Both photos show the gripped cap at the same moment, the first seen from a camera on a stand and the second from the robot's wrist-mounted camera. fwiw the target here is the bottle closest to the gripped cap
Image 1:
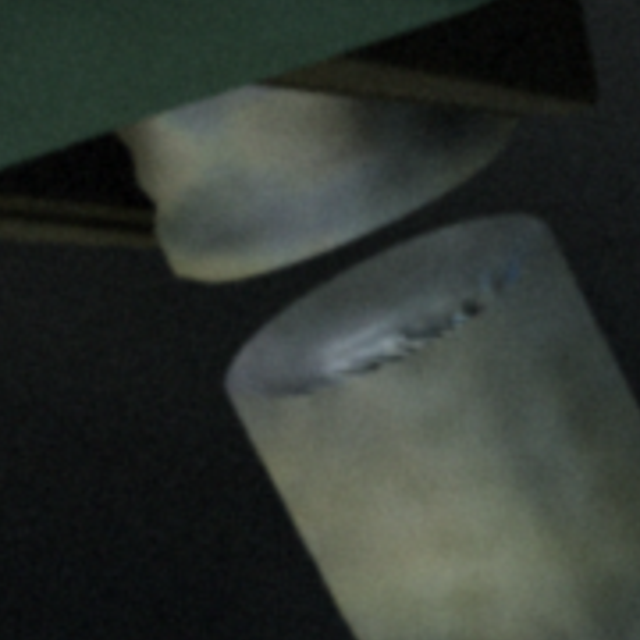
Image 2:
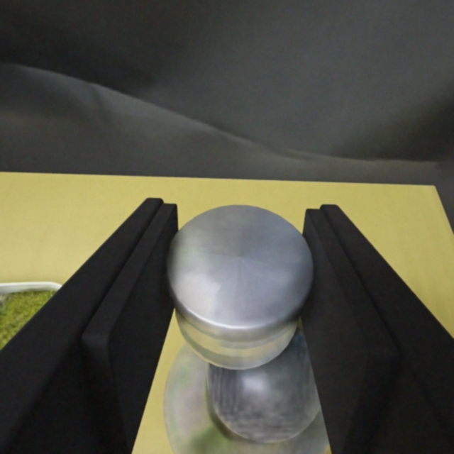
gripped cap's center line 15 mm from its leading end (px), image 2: (238, 276)
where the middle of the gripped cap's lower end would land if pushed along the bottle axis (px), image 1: (373, 249)
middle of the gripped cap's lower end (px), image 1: (351, 206)
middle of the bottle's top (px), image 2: (265, 372)
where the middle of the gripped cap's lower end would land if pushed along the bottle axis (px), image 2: (236, 313)
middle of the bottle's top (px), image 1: (386, 308)
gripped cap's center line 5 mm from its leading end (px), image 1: (324, 147)
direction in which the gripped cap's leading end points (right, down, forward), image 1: [0.41, 0.89, 0.21]

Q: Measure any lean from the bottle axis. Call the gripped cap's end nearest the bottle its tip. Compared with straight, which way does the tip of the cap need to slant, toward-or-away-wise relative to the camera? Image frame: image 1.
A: Away from the camera

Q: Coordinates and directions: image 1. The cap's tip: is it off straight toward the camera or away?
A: Toward, by 6°.
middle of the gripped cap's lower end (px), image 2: (236, 308)

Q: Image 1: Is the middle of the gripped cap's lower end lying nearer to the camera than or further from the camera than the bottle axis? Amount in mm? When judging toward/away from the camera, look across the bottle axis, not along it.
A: 15.2 mm further

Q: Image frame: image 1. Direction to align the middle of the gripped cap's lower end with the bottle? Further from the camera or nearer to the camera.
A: nearer

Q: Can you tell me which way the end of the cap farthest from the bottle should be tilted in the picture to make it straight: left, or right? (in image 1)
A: Left

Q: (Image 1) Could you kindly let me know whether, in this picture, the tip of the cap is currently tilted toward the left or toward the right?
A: The tip is tilted toward the left.

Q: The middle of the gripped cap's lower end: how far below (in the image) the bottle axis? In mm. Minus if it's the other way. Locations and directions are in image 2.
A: -13.8

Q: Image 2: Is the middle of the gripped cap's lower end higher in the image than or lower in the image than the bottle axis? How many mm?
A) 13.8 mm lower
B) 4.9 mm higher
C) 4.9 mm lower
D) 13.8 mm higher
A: D

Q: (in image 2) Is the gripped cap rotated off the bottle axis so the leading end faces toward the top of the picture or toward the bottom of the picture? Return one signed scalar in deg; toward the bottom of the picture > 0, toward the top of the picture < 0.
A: 7
